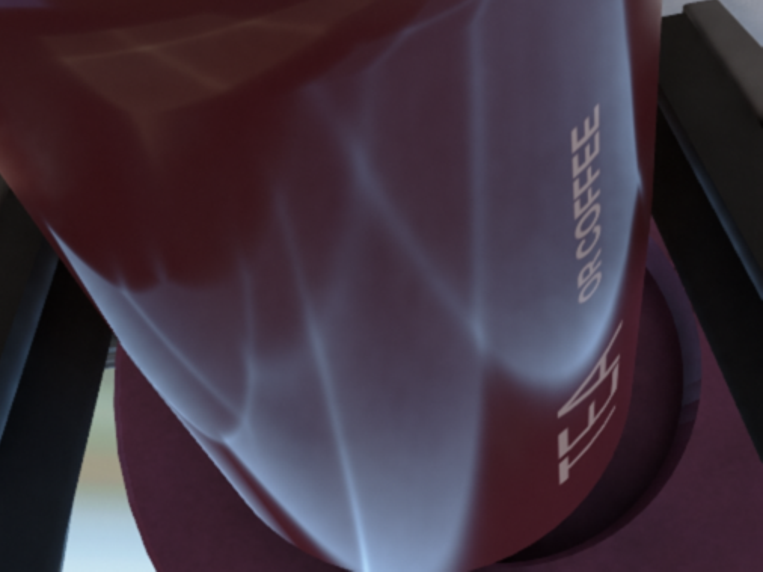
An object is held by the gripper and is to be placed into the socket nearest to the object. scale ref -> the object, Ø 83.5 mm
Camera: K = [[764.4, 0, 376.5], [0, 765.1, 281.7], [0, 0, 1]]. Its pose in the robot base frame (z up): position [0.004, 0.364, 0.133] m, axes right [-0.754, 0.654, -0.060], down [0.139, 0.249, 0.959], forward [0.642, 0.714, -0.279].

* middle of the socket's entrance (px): (489, 350)
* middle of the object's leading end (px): (410, 352)
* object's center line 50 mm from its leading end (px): (369, 212)
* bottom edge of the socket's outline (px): (499, 567)
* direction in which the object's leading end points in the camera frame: [0.15, 0.47, 0.87]
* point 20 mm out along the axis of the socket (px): (495, 329)
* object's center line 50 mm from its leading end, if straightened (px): (392, 280)
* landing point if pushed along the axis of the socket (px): (414, 367)
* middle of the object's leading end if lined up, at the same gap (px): (494, 333)
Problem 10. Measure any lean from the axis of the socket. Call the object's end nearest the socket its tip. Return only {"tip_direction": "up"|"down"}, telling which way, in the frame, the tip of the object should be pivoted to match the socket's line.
{"tip_direction": "up"}
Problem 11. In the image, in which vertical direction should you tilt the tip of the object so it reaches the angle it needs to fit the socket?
Up
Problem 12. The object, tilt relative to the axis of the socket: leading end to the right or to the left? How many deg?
right, 3.8°
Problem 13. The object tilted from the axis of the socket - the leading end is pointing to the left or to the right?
right
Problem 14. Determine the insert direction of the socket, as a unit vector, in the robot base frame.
[0.58, 0.81, 0.00]
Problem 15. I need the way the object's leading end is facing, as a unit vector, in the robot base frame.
[0.51, 0.84, 0.20]
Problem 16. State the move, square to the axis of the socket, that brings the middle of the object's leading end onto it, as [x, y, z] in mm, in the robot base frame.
[-13.2, 9.5, -4.5]
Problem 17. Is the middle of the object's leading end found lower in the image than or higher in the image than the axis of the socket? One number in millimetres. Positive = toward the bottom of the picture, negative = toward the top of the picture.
3.5
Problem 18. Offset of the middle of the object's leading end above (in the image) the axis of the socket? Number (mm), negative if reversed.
-3.5
